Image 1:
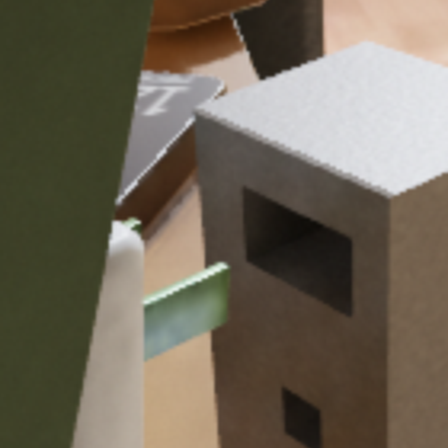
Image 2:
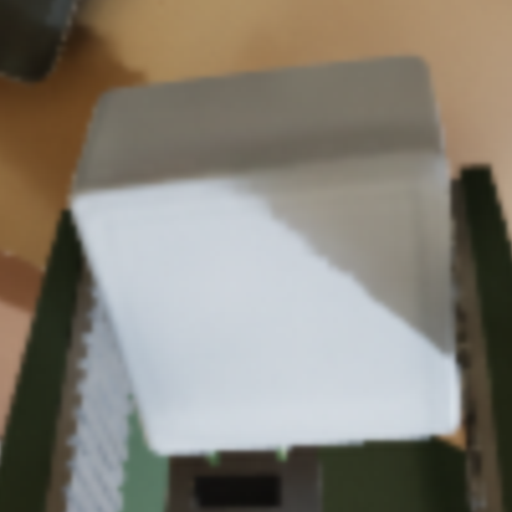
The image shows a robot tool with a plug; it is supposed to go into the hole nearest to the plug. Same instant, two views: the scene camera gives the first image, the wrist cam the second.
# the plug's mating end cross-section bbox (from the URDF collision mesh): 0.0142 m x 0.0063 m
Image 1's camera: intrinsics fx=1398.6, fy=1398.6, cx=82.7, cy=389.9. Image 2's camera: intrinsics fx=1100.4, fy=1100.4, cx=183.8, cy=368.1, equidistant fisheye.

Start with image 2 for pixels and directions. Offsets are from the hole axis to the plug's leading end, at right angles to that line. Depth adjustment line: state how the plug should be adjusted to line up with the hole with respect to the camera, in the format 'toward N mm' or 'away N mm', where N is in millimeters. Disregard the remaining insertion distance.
away 2 mm
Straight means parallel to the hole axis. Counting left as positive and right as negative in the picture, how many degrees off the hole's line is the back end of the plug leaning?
7°
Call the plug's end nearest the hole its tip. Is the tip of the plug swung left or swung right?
It's swung right.
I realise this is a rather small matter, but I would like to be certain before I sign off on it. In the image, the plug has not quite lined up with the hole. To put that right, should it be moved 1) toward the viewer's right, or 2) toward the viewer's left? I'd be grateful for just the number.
2
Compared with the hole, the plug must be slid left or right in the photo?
Left
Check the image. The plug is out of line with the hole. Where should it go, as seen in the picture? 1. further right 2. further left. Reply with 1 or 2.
2
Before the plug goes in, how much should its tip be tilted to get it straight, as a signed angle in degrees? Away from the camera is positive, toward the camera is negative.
-4°
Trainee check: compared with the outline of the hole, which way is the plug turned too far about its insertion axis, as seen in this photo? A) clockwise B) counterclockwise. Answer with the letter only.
A
